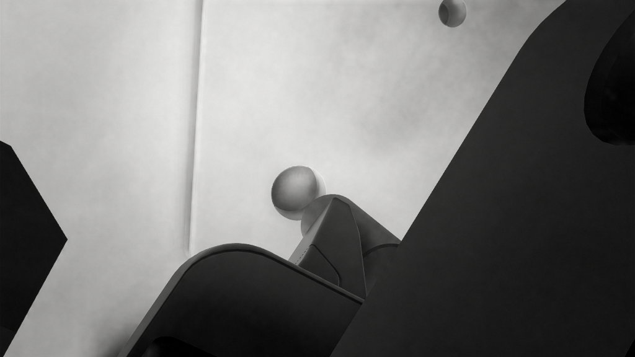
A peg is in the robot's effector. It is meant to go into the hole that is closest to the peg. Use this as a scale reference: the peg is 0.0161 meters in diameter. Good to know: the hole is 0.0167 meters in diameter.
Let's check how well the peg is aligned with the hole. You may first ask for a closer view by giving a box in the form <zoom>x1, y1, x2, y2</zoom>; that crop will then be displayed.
<zoom>250, 120, 430, 300</zoom>
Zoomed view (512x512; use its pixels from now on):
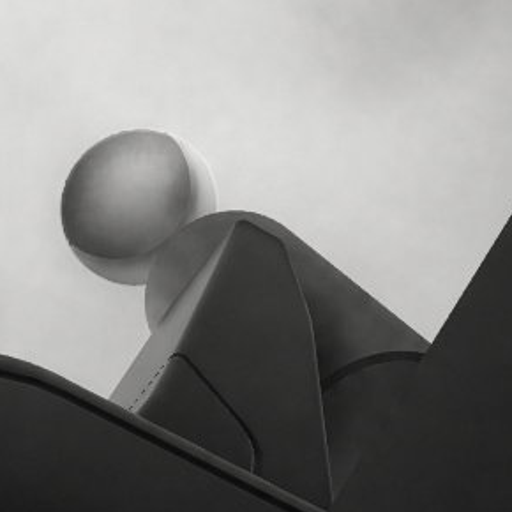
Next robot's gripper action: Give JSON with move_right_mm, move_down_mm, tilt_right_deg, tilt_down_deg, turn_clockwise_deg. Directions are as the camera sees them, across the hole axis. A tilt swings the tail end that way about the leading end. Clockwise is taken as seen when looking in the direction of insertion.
{"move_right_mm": -2.3, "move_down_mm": -2.5, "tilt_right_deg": 0, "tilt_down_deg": -1, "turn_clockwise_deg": 0}
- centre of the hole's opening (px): (139, 207)
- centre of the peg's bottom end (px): (230, 296)
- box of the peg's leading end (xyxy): [143, 209, 315, 381]
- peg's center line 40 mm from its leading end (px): (356, 428)
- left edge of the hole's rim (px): (61, 210)
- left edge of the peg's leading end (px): (143, 300)
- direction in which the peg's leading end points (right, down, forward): [-0.21, -0.17, 0.96]
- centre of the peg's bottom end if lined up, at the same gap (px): (205, 270)
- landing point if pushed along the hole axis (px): (161, 229)
